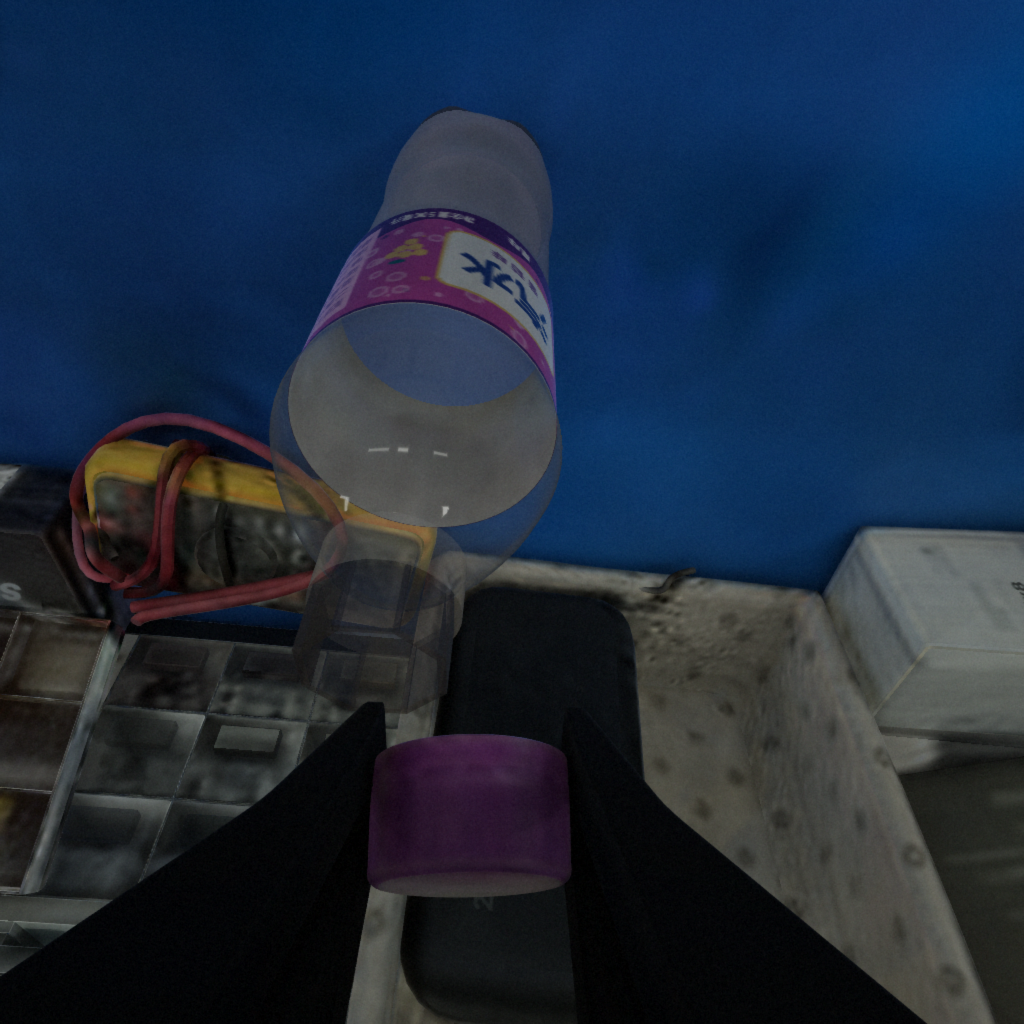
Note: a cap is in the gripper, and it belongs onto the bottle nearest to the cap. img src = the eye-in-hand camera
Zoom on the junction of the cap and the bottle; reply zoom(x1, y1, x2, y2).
zoom(150, 444, 730, 1024)
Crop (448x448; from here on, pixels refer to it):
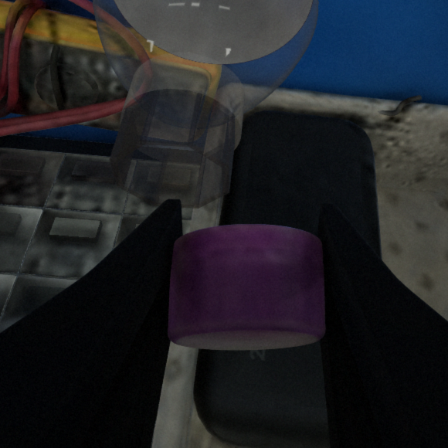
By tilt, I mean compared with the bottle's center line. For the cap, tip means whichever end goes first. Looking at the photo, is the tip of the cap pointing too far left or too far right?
It's pointing too far left.
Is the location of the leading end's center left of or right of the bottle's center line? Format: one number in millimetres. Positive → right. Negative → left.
+17.2
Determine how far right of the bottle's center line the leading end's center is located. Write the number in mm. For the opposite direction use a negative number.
+17.2
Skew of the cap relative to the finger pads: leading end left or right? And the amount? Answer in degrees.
2.0° left
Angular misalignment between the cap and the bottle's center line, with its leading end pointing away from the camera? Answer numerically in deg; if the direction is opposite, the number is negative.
-10.9
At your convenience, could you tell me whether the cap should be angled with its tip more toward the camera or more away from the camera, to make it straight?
Away
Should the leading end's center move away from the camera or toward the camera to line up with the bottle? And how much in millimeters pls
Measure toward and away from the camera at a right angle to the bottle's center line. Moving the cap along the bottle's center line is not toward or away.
9.1 mm toward
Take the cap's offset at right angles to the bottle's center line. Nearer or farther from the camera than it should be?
farther
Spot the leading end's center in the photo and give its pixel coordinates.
(248, 246)
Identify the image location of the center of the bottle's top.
(171, 176)
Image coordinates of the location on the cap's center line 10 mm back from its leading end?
(247, 300)
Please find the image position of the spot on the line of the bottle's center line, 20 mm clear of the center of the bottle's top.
(150, 276)
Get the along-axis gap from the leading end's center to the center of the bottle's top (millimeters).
8.3
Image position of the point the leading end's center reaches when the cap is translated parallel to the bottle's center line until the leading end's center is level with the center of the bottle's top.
(251, 209)
